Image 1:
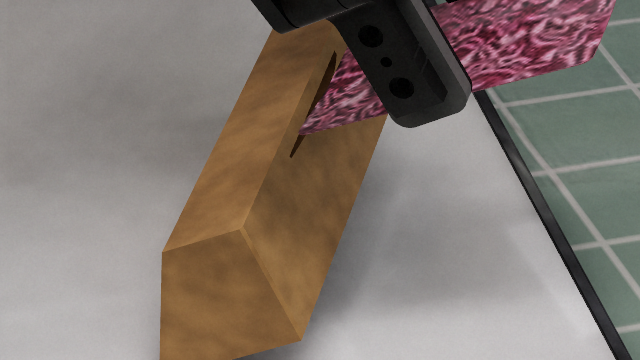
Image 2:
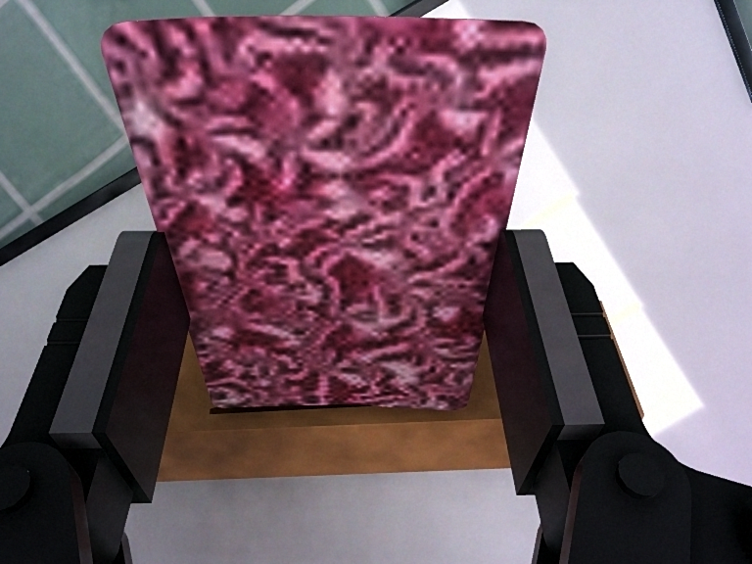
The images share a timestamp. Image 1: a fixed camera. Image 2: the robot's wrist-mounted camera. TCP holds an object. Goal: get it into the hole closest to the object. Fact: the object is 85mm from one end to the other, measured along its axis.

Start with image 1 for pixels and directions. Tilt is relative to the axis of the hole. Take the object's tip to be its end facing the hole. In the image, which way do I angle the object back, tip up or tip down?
Tip down
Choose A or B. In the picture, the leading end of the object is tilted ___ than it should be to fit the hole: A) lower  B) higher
B
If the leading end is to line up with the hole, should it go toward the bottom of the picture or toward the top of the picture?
Down
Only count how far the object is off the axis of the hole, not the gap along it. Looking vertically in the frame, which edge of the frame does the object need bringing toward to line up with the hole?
The bottom edge
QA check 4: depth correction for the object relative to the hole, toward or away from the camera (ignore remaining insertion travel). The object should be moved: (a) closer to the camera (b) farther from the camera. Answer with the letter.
b
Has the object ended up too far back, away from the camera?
No
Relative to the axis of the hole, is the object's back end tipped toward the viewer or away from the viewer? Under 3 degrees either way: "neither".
Toward
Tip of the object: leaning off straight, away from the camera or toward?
Away
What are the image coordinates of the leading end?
(326, 86)
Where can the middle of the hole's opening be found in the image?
(316, 107)
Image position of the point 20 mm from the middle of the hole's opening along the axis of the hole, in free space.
(379, 86)
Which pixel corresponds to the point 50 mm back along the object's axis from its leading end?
(489, 40)
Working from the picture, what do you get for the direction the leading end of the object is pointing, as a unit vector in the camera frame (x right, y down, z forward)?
[-0.86, 0.22, 0.46]
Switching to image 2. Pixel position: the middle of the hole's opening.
(330, 400)
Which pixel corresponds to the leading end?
(341, 407)
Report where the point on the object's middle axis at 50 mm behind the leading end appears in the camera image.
(335, 236)
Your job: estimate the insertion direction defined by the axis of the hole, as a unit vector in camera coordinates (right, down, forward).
[0.05, 0.70, 0.71]
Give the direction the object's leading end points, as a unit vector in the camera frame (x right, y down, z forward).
[-0.02, 0.71, 0.71]
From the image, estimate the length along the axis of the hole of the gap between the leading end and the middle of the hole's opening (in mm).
7 mm
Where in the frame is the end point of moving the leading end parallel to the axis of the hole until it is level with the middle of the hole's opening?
(344, 424)
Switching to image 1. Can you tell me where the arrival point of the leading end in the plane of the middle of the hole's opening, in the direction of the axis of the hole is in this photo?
(303, 93)
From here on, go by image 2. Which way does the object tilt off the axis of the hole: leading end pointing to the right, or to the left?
Left
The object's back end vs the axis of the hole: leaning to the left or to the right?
Right
